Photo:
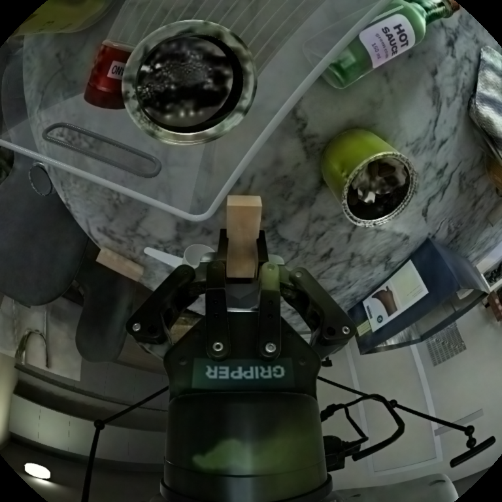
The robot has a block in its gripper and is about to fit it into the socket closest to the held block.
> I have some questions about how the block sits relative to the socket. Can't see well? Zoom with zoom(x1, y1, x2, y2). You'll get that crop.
zoom(180, 180, 320, 320)
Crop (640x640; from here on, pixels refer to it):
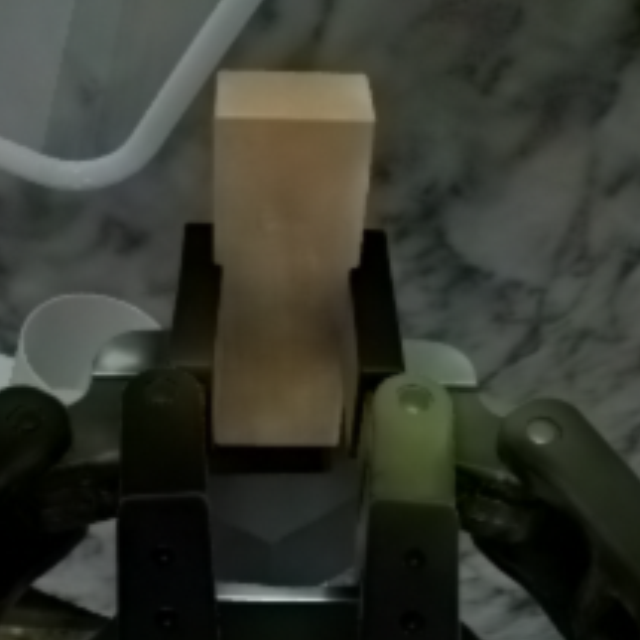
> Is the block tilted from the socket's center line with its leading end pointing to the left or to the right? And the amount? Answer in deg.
1 deg left
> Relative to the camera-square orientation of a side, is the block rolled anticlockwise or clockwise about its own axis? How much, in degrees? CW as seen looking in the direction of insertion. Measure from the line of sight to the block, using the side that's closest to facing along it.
3 deg anticlockwise
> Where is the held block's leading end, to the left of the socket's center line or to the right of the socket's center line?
right
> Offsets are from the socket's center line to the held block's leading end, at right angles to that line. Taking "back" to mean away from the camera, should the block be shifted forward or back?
back
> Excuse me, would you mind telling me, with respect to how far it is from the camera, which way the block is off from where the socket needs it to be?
Too near the camera
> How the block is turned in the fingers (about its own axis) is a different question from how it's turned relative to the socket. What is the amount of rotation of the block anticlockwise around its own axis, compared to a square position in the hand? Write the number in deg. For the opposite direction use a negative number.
1
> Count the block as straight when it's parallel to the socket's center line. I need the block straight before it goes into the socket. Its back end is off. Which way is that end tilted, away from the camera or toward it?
Away from the camera.
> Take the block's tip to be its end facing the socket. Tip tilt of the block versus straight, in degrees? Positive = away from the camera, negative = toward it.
-5°
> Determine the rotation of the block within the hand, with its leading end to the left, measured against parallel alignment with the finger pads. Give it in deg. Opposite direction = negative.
0
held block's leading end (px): (276, 419)
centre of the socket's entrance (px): (265, 439)
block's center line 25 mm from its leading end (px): (280, 330)
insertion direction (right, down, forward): [-0.06, 0.68, 0.74]
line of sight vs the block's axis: 42 deg
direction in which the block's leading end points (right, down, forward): [-0.07, 0.73, 0.68]
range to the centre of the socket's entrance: 21.8 cm
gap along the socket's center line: 11.2 mm
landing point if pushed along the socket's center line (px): (275, 451)
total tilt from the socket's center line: 5 deg
